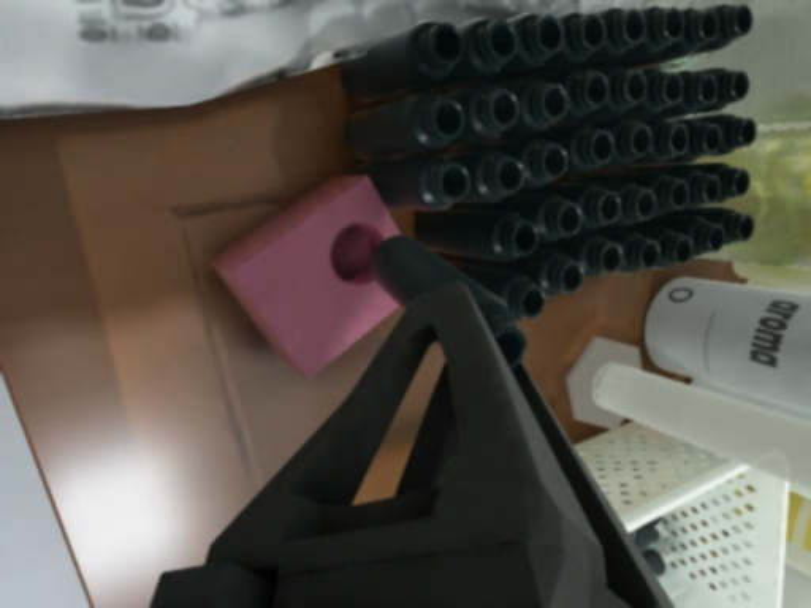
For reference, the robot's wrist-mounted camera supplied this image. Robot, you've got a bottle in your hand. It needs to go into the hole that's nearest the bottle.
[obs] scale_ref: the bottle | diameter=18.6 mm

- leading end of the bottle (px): (396, 262)
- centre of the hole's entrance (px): (359, 254)
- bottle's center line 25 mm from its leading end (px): (431, 290)
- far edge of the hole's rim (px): (386, 260)
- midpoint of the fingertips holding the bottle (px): (459, 313)
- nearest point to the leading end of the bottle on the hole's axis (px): (396, 262)
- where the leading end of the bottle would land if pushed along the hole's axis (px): (359, 254)
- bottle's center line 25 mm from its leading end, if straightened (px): (438, 271)
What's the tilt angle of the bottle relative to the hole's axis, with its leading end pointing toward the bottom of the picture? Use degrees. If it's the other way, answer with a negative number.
-14
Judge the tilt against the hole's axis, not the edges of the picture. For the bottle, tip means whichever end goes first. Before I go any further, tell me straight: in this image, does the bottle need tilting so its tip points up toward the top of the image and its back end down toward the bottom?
No
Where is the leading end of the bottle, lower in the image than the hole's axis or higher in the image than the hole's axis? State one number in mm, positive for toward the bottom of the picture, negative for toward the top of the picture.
0
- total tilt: 14°
